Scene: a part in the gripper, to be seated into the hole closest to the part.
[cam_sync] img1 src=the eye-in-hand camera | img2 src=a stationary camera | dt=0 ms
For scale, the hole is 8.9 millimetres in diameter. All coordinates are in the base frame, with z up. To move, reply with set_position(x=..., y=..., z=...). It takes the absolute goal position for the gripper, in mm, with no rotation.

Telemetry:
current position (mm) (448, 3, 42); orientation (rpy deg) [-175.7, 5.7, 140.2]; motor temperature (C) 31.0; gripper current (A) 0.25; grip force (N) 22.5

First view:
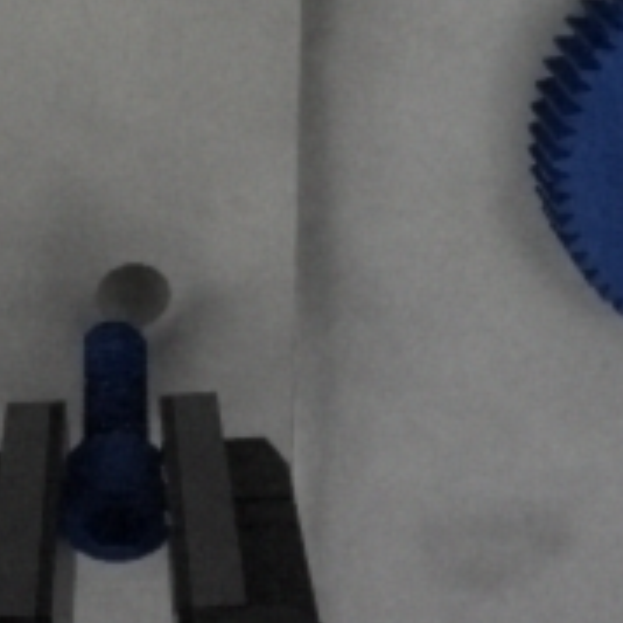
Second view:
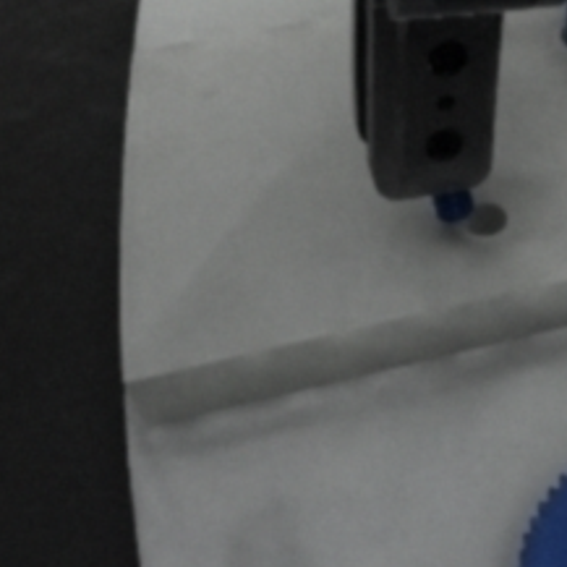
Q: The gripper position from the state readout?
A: (448, 3, 42)
